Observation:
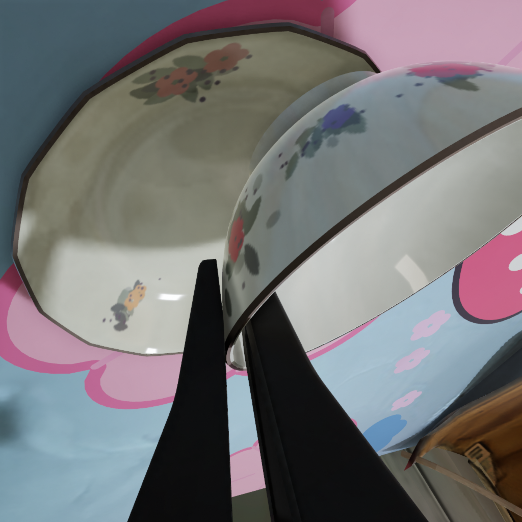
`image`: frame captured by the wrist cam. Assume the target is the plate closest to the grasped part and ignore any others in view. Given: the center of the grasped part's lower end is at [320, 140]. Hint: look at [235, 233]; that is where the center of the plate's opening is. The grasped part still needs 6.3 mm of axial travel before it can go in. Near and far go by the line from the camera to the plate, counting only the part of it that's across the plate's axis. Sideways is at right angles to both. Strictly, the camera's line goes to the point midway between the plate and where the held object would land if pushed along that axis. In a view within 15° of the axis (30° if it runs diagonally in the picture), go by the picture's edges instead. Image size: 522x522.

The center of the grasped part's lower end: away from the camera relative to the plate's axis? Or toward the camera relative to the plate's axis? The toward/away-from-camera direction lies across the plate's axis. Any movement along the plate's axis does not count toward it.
toward
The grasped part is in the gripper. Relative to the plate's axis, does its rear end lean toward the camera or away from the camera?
away
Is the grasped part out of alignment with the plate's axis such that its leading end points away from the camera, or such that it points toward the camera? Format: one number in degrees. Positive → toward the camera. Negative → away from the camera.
16.8
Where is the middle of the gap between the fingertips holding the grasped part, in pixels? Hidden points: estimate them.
[226, 265]
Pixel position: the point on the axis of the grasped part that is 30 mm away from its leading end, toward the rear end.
[391, 235]
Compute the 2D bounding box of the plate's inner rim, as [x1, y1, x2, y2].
[21, 38, 404, 353]
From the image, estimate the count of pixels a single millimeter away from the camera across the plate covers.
2.4
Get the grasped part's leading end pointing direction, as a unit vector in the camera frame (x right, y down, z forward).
[-0.49, -0.80, 0.36]
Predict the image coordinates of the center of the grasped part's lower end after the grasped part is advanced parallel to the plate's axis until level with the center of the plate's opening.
[308, 126]
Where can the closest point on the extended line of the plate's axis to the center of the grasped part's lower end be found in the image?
[243, 248]
